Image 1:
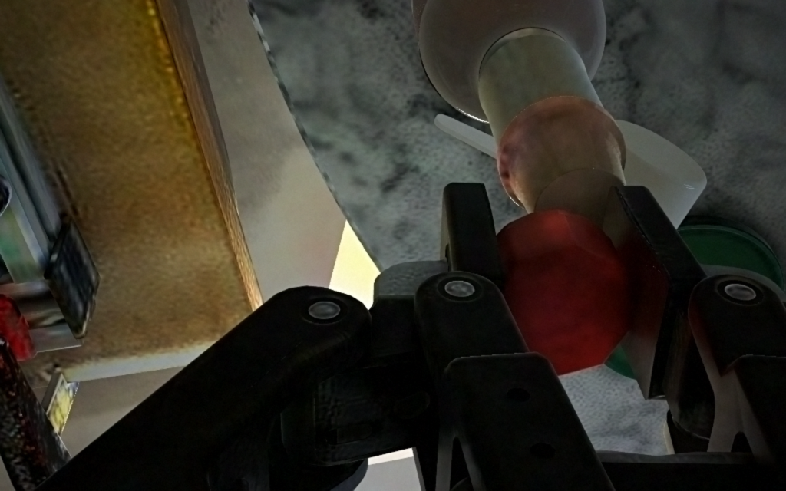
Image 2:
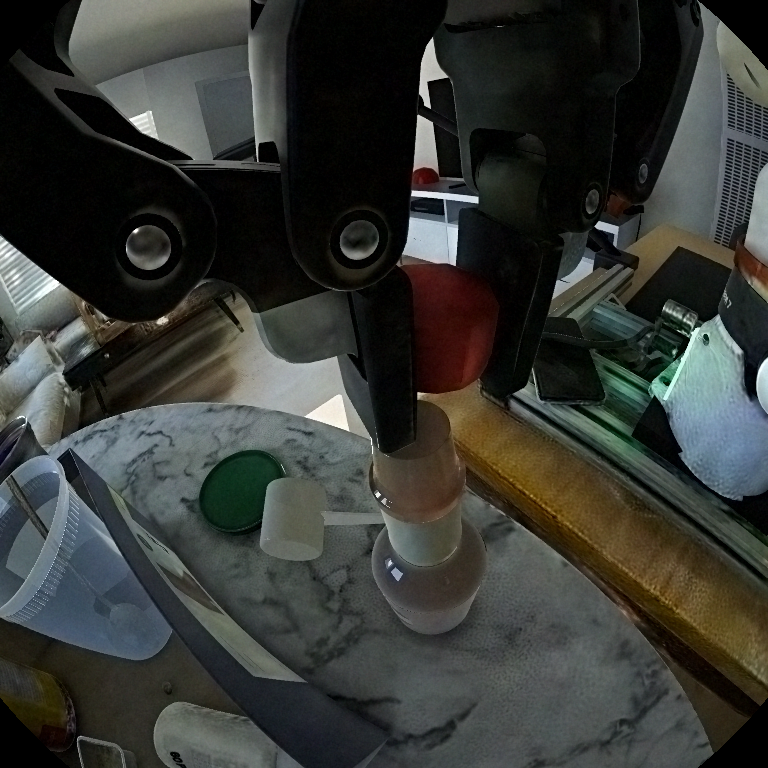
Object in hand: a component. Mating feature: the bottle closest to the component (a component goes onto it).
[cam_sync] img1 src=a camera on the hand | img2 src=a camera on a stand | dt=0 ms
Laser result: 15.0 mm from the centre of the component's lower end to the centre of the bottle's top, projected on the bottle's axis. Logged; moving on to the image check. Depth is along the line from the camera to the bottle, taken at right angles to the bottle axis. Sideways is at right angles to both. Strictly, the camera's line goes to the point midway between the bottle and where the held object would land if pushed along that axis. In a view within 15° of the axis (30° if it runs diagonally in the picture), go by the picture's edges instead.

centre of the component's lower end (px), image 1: (546, 272)
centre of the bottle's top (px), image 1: (581, 210)
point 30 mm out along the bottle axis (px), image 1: (620, 307)
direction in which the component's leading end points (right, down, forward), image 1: [-0.01, -0.46, 0.89]
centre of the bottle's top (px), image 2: (409, 427)
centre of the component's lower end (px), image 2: (430, 350)
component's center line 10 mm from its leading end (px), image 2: (431, 311)
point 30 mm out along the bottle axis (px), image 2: (392, 308)
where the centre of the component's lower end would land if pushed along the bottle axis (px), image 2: (434, 401)
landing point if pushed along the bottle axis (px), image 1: (532, 226)

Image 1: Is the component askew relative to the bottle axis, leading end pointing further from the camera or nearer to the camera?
further

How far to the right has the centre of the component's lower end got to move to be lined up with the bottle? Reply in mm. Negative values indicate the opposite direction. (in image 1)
9.6

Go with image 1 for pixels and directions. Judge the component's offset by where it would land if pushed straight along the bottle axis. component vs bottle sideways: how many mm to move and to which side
9.6 mm, right
